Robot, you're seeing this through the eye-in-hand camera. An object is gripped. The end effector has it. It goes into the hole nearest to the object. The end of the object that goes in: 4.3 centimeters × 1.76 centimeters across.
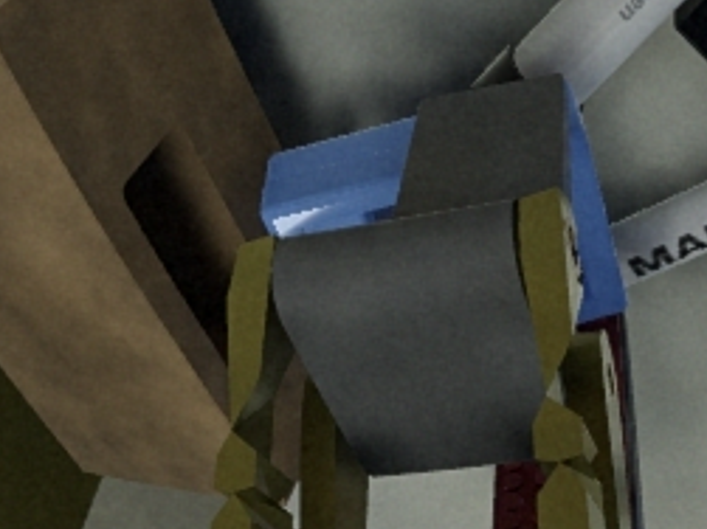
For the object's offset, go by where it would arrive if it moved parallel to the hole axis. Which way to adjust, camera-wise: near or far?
Near.

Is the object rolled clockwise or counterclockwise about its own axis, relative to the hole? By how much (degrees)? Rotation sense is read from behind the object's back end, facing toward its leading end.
Counterclockwise, 2.9°

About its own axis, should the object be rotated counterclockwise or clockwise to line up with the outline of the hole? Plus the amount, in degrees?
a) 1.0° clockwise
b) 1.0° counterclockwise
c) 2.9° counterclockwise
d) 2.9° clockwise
d

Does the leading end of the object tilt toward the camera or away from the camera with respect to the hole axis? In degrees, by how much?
Toward, 19.4°

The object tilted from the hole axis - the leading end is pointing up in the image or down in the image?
Down

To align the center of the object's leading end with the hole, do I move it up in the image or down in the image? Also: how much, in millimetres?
Up, 2.2 mm

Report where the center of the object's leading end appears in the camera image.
(304, 272)

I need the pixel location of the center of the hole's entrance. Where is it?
(209, 259)

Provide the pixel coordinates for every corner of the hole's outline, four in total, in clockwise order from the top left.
(179, 118), (287, 313), (241, 389), (118, 191)

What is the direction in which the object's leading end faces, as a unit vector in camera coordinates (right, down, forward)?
[-0.96, 0.26, 0.03]

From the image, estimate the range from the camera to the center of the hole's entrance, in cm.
18.1 cm

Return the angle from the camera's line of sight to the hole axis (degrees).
50.1°

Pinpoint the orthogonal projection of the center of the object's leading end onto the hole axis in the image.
(240, 259)

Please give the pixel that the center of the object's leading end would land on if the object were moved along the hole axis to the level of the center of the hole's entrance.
(275, 272)
